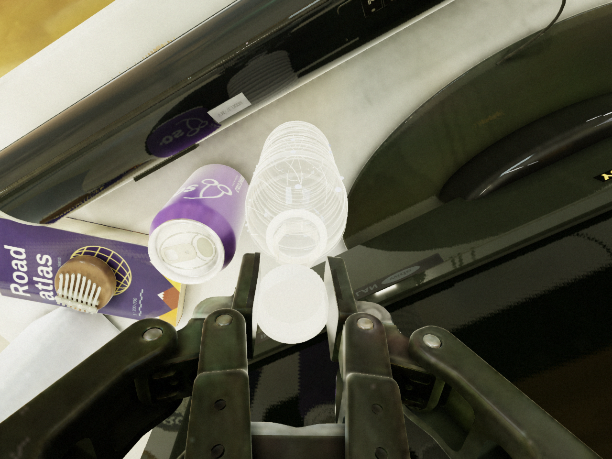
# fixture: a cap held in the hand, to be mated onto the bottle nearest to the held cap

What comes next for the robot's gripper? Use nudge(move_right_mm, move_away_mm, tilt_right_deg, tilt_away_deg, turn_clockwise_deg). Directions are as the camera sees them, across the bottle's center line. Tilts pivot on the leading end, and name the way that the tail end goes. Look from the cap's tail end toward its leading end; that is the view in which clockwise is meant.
nudge(1.9, -5.0, -1, 12, 0)

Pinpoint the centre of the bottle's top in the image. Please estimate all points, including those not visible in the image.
(296, 250)

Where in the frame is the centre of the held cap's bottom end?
(292, 296)

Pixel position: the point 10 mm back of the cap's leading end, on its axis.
(292, 307)

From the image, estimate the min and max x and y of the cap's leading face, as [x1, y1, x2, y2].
[257, 263, 326, 327]

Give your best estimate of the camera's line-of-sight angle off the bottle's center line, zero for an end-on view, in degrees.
31

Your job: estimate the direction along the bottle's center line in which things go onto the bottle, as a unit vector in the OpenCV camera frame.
[-0.02, -0.46, 0.89]

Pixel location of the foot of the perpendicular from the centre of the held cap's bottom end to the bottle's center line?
(296, 286)

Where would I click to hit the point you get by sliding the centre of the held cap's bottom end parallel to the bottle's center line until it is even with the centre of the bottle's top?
(292, 259)
